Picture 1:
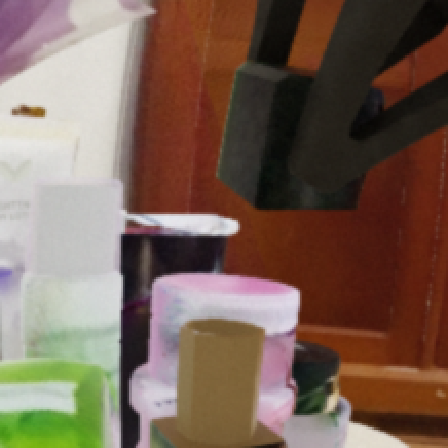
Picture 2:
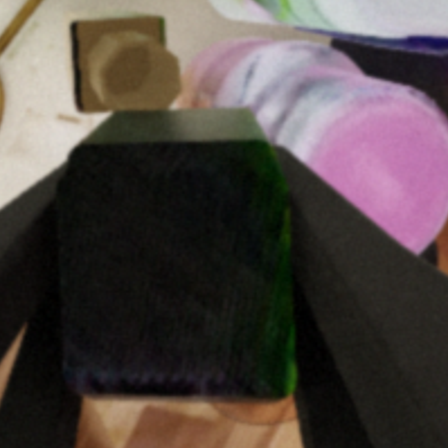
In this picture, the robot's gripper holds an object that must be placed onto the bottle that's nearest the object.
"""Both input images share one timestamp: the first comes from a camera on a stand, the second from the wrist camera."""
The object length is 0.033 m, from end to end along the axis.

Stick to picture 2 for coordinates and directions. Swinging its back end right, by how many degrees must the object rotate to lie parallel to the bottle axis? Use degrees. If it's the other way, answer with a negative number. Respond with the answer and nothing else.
20

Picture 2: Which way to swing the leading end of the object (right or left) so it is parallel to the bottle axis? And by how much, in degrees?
20 deg left

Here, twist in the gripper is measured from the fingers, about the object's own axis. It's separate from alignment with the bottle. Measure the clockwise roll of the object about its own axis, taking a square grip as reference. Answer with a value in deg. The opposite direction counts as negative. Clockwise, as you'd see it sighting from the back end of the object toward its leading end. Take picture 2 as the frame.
1

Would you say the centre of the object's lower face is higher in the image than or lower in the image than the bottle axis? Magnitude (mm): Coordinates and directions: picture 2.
14.1 mm lower

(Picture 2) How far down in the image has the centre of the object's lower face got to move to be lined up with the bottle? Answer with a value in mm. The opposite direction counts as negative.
-14.1

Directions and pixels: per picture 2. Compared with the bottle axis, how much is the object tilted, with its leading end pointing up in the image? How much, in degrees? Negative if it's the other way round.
-6

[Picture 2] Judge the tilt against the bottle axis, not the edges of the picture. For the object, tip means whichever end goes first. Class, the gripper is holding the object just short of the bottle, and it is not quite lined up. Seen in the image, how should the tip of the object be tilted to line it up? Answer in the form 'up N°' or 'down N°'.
up 6°
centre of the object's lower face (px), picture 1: (285, 191)
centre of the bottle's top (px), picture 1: (223, 327)
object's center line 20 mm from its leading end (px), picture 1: (301, 121)
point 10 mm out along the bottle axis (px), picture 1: (226, 290)
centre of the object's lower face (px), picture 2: (183, 190)
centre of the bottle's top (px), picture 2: (141, 81)
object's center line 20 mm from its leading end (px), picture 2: (178, 235)
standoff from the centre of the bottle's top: 38.3 mm
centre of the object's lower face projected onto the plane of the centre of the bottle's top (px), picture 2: (139, 132)
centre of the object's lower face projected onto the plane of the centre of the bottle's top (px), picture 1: (269, 326)
